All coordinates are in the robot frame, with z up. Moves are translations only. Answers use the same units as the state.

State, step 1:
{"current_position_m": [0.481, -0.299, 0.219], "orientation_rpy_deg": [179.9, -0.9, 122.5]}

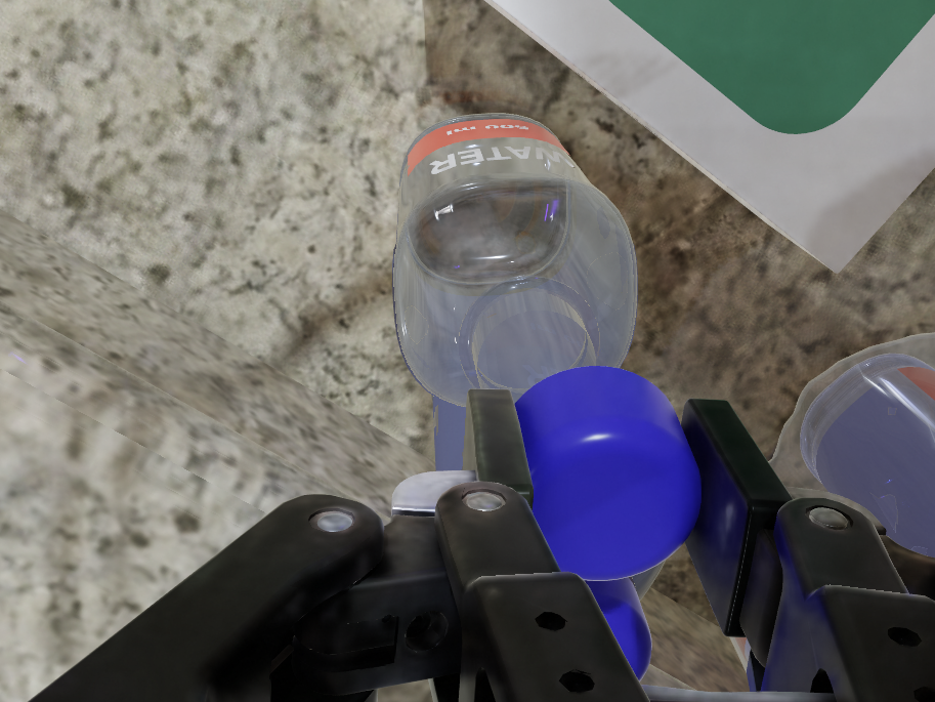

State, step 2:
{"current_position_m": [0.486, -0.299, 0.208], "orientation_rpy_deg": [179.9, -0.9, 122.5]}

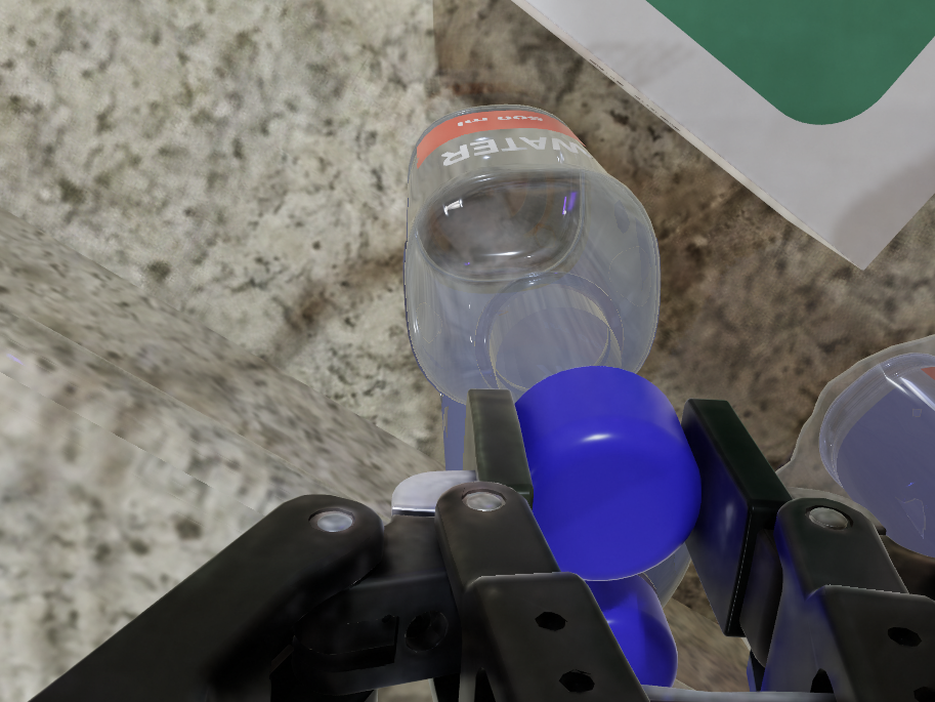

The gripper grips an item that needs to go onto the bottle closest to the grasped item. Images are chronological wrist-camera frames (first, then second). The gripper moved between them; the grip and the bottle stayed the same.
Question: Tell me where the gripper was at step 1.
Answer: [0.481, -0.299, 0.219]
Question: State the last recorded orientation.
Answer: [179.9, -0.9, 122.5]
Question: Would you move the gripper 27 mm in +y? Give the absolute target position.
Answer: [0.486, -0.272, 0.208]
